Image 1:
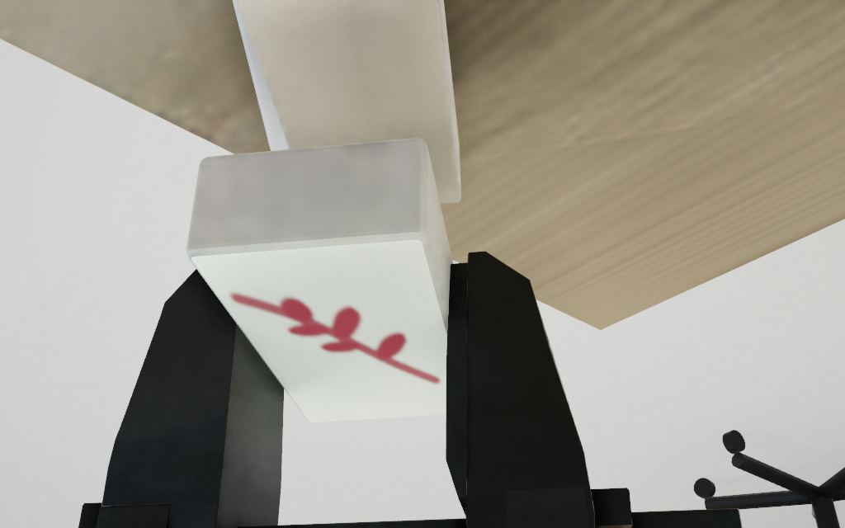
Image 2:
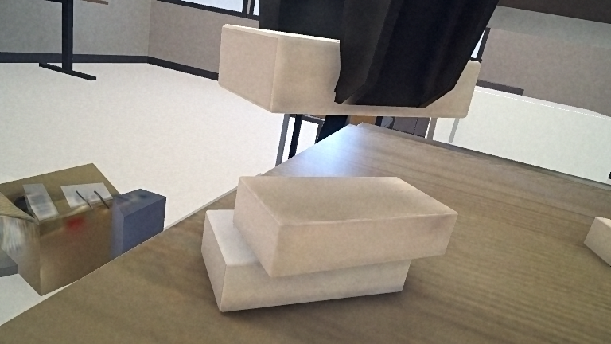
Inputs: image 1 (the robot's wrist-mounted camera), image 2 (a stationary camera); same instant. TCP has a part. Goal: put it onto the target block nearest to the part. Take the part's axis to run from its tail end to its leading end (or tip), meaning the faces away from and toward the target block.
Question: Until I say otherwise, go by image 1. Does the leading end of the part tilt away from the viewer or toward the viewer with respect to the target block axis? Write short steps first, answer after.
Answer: If it were straight, the part would be seen about 57° from end-on
It's seen about 60° from end-on
Its tail end leans 60 - 57 = 3° away from the viewer, so its leading end points toward the viewer
Final answer: Toward
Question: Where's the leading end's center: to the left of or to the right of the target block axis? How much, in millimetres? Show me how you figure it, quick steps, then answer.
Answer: Leading end at x=357, y=262, target block at x=360, y=101
Gap along the axis ≈ 26.1 mm
Pushed straight on, it lands at x=362, y=135
Its miss has a component of 3.8 px to the right
Scale that way ≈ 5.94 px/mm
Offset = 3.8 / 5.94 = 0.6 mm
Final answer: Right, 0.6 mm
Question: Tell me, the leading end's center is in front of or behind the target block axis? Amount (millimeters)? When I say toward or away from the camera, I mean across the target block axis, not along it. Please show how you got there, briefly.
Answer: Image 1: leading end at x=357, y=262, target block at x=360, y=101
Image 2: leading end at x=346, y=103, target block at x=351, y=194
Let g be the gap along the axis, d the offset away from image 1's camera, and s the offset to the right in image 1
s ≈ 0.6 mm
In image 1 it looks 24.7 mm out along the axis: 0.73 g + 0.68 d = 24.7
In image 2 it looks 23.0 mm out along the axis: 0.94 g - 0.16 d - 0.3 s = 23.0
Solving: g = 26.1 mm, d = 8.3 mm
Final answer: Behind, 8.3 mm
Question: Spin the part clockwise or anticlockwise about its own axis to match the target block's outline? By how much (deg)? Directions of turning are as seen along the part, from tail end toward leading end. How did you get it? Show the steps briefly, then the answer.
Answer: Across its leading end, its midline runs from x=264, y=268 to x=452, y=255
Matched to the target block, that would run from x=263, y=267 to x=453, y=257
So it's rolled about 2° anticlockwise
Final answer: Clockwise, 2°
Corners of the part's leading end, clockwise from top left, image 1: x=195, y=153, x=426, y=132, x=470, y=337, x=312, y=347
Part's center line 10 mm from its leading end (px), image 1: x=355, y=319
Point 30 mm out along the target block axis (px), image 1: x=353, y=253
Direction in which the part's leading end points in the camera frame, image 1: [0.00, -0.87, 0.50]
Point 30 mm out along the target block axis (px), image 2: x=376, y=92
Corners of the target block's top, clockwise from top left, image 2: x=237, y=175, x=396, y=175, x=460, y=213, x=280, y=224
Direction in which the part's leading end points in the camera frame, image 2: [-0.14, 0.93, 0.33]
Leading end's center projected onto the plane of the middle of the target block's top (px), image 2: x=326, y=193
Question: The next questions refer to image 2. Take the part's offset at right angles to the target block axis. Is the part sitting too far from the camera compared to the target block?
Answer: No
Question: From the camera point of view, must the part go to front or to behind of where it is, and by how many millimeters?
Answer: To behind, 4.3 mm
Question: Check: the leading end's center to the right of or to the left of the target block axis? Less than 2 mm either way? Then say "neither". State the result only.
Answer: Left
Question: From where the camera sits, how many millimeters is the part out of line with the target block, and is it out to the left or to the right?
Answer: 7.1 mm, to the left
